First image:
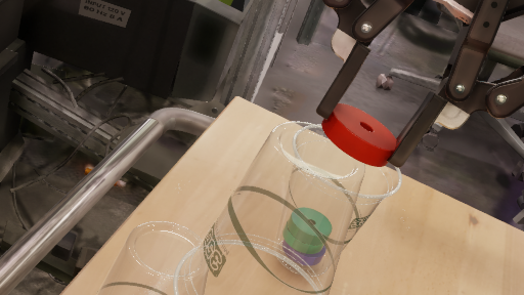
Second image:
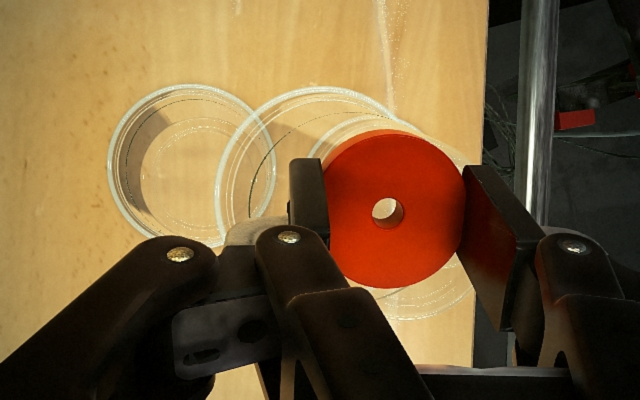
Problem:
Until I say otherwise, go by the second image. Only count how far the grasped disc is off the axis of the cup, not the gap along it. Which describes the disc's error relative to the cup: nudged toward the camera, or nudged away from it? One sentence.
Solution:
It's nudged toward the camera.
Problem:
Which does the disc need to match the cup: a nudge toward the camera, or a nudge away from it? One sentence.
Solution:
It needs a nudge away from the camera.
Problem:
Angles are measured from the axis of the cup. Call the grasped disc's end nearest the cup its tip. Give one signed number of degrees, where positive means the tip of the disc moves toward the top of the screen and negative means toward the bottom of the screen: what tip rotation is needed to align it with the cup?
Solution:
-9.9
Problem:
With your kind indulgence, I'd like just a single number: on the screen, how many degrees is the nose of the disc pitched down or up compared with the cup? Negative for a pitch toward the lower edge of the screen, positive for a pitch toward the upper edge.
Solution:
+9.9°
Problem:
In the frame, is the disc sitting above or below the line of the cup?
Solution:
Above
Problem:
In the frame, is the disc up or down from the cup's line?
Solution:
It's up from the line in the frame.
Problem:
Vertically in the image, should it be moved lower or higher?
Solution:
Lower
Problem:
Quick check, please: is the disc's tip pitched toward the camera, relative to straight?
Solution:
No
